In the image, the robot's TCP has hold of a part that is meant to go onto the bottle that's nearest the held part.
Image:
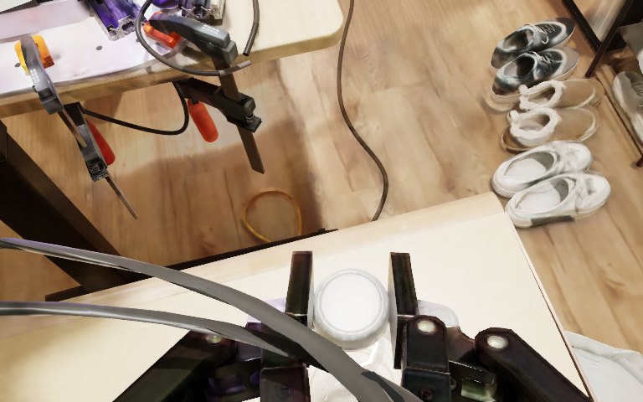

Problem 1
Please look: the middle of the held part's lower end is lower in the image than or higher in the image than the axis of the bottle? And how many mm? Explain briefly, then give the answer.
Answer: Lower end at (350, 311), bottle at (351, 342)
Gap along the axis ≈ 64.2 mm
Pushed straight on, it lands at (350, 351)
Its miss has a component of 8.5 px down in the image
Scale that way ≈ 2.15 px/mm
Offset = 8.5 / 2.15 = 4.0 mm
=> lower, 4.0 mm

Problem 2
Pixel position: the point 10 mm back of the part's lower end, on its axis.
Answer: (350, 303)

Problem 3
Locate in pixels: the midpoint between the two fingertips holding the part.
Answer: (349, 274)

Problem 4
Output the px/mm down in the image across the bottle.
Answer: 2.1

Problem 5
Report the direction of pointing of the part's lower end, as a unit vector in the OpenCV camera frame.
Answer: [0.03, 0.45, 0.89]

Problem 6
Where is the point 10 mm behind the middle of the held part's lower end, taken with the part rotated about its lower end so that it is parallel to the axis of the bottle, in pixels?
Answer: (349, 302)
